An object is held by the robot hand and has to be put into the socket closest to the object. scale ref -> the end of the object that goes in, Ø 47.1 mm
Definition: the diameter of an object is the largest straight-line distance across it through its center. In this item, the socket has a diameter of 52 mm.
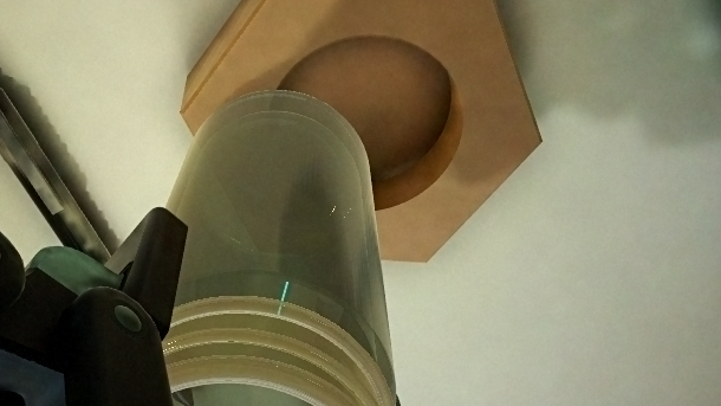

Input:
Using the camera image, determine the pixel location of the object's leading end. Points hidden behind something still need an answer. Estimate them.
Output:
[278, 173]

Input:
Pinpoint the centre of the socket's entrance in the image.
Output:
[365, 128]

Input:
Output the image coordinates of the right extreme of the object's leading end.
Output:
[367, 162]

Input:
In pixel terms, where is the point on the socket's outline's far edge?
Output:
[374, 211]

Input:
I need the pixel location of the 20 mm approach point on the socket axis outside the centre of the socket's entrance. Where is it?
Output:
[374, 165]

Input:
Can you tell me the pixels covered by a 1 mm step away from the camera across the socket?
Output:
3.4

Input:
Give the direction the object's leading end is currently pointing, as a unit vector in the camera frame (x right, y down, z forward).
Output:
[0.03, -0.39, 0.92]

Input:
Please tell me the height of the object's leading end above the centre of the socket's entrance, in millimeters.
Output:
8.5 mm

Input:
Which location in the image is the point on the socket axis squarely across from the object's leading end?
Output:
[368, 143]

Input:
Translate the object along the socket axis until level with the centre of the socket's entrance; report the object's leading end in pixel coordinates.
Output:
[277, 157]

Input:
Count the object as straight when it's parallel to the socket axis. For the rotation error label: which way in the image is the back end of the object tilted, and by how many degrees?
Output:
Left, 3°

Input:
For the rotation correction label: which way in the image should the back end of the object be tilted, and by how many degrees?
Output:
Right, 3°

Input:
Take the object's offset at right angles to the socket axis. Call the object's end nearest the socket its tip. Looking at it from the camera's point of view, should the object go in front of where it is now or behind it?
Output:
front

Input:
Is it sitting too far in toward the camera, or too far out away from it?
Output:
Too far out away from it

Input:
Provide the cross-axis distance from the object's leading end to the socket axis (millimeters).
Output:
24.6 mm
